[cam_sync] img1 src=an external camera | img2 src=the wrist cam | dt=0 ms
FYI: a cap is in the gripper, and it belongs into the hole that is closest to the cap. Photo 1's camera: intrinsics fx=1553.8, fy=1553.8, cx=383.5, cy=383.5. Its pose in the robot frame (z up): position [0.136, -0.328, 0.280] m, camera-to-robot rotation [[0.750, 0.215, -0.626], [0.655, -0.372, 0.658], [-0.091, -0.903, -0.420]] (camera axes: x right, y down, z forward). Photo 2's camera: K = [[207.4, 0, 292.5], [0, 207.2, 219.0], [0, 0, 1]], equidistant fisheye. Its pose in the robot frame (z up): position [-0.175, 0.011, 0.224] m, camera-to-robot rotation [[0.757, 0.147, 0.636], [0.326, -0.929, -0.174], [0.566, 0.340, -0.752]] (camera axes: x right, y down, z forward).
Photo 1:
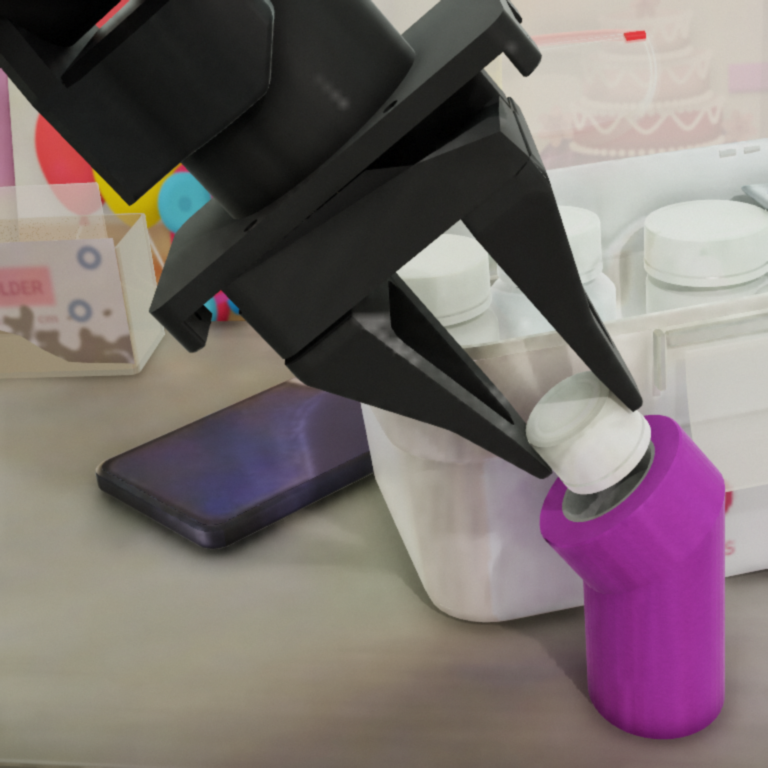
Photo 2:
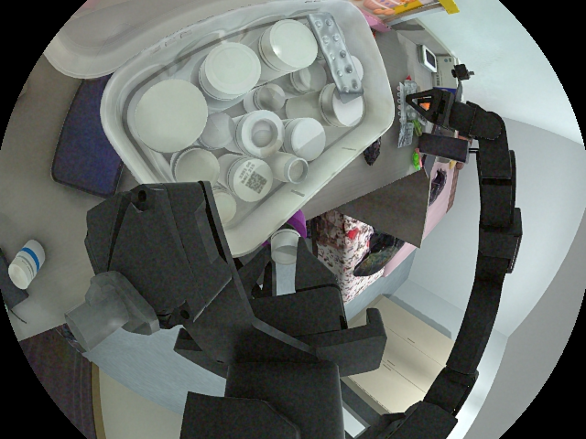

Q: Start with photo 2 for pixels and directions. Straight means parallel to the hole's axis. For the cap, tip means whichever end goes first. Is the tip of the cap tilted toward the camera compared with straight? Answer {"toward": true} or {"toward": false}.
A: {"toward": true}
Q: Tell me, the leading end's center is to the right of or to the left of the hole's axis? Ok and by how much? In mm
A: Right, 4.6 mm
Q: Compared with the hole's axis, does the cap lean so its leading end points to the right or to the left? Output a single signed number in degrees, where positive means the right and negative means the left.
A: -4
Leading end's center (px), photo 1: (606, 453)
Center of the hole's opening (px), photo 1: (607, 478)
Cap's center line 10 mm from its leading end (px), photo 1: (584, 428)
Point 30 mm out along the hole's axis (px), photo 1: (534, 398)
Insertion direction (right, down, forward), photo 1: [0.65, 0.68, 0.33]
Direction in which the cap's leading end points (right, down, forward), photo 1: [0.62, 0.66, 0.43]
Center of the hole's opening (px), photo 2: (281, 235)
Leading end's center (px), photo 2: (286, 240)
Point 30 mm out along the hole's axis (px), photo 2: (279, 259)
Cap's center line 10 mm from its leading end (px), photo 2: (286, 248)
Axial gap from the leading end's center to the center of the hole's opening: 6.5 mm
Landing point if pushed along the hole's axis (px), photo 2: (286, 235)
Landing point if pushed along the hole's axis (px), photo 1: (622, 470)
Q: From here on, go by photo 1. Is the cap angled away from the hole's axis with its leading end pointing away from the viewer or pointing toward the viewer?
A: Away
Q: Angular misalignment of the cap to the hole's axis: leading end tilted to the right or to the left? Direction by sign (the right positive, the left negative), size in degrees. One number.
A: -1
